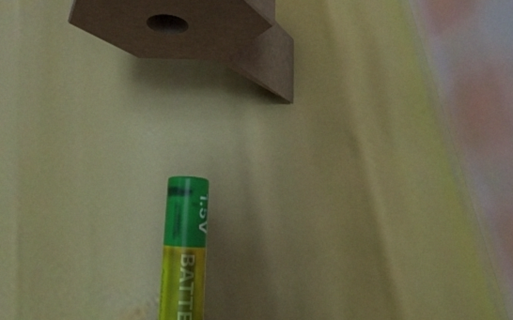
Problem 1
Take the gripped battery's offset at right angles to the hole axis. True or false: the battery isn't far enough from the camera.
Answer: False
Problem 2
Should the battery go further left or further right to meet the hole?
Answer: left
